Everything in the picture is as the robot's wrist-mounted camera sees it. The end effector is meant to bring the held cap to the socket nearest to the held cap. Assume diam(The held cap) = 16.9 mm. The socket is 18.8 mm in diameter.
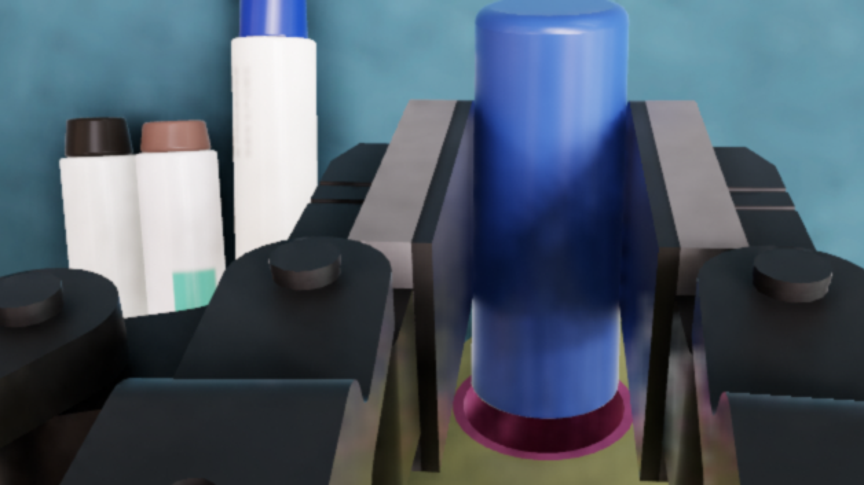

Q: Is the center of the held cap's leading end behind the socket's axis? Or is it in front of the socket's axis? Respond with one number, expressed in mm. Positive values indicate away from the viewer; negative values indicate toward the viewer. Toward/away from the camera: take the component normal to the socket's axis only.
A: 0
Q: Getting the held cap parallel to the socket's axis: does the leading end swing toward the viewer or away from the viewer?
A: Away
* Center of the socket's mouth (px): (543, 404)
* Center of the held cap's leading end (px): (544, 382)
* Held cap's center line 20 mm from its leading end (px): (547, 220)
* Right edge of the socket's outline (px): (624, 406)
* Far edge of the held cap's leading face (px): (544, 349)
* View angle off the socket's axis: 55°
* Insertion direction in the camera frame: [0.04, 0.87, 0.49]
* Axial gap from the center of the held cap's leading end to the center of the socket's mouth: 3 mm
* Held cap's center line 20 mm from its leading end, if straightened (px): (546, 227)
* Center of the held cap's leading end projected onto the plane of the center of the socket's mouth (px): (543, 406)
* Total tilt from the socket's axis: 5°
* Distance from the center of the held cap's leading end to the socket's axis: 0 mm
